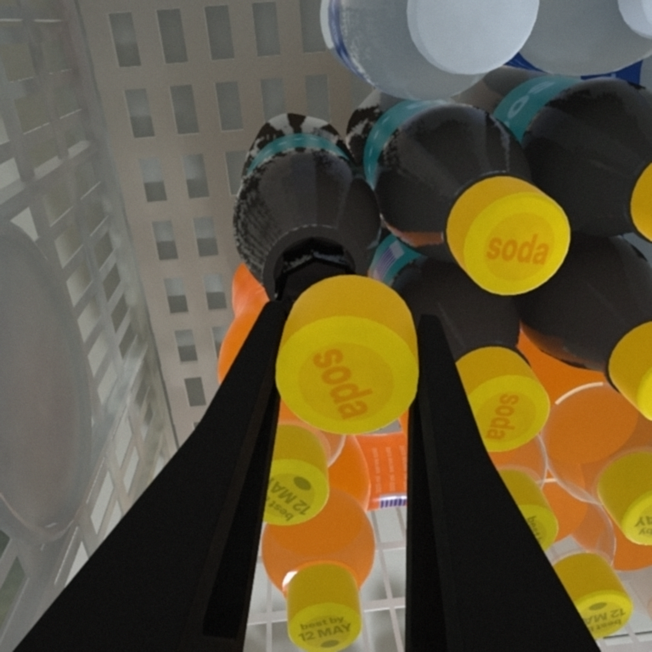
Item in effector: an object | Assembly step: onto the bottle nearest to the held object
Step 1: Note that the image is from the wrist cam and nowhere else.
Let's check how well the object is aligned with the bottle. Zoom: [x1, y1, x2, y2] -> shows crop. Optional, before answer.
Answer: [240, 200, 470, 430]
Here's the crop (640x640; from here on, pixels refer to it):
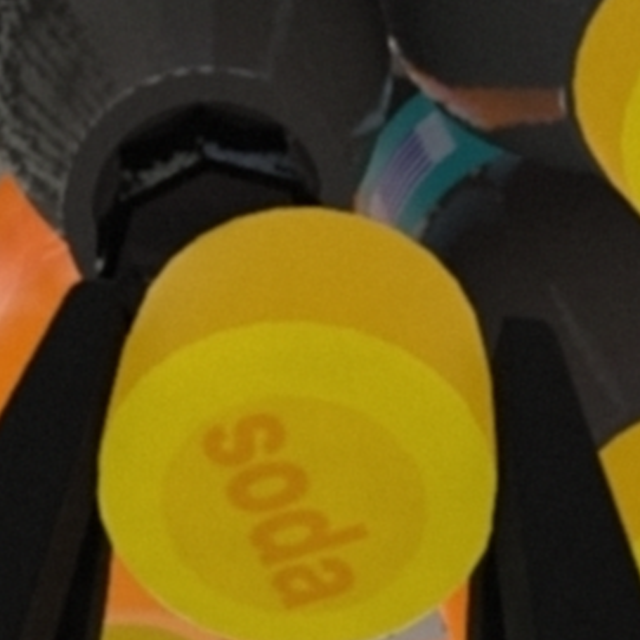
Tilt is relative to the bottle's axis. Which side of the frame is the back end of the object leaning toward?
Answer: Left
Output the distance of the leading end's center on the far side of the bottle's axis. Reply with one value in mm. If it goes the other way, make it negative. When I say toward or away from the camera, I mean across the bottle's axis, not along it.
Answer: -3.3
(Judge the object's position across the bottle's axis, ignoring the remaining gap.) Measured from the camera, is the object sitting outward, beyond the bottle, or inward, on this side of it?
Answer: Inward
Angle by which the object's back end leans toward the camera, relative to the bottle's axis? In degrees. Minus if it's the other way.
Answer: -1
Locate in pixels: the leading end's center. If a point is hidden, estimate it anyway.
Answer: [306, 368]
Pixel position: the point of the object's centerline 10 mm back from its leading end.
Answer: [300, 437]
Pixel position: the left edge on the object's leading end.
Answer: [133, 389]
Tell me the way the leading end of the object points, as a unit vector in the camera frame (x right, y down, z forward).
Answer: [0.08, -0.49, 0.87]
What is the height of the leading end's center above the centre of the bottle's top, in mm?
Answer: 28.3 mm
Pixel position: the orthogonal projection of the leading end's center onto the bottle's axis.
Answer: [242, 418]
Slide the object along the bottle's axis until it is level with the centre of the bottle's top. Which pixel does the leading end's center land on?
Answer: [271, 229]
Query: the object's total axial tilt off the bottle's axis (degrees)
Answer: 9 degrees
